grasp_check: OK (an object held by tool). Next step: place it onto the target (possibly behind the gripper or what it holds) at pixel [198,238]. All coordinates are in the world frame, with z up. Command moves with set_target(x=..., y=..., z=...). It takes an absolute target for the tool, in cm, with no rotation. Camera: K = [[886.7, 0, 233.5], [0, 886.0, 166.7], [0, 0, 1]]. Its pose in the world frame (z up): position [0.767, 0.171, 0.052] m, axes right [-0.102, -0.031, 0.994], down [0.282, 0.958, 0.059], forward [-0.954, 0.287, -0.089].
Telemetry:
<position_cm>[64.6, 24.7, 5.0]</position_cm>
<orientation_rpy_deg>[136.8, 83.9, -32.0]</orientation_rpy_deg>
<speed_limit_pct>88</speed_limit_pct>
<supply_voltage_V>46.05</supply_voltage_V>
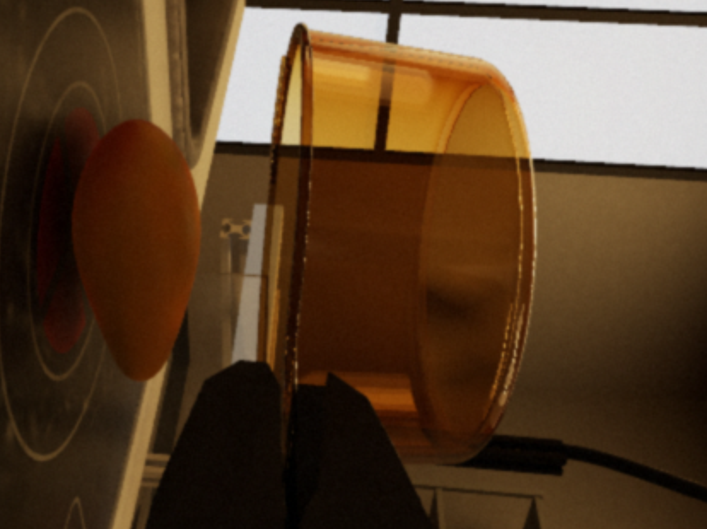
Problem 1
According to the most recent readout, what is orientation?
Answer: [136.8, 83.9, -32.0]
